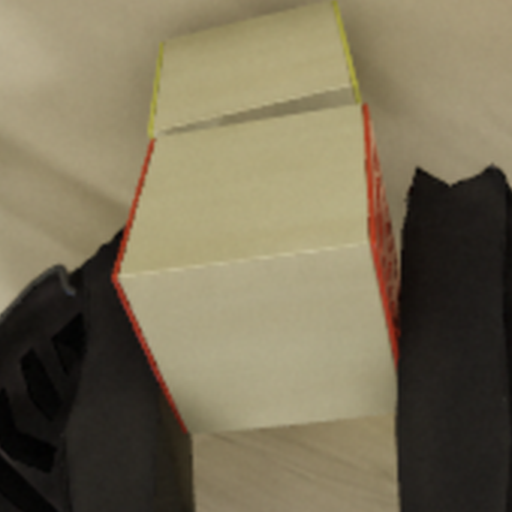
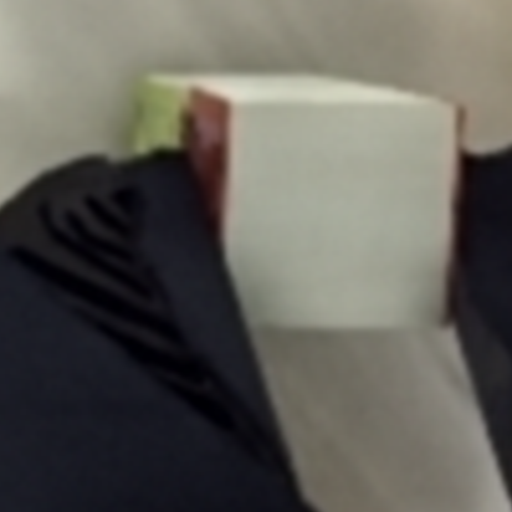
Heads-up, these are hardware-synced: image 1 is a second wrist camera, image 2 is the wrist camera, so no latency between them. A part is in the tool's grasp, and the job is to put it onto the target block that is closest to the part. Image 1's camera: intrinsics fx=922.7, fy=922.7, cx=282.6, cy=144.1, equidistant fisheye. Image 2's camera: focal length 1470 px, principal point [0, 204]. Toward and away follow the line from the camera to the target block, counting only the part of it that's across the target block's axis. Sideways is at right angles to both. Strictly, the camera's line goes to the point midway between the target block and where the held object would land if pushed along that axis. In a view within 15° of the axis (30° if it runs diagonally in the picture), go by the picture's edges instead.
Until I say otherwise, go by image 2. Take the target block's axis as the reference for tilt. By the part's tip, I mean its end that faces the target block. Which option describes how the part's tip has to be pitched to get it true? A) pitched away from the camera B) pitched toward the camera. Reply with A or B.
B
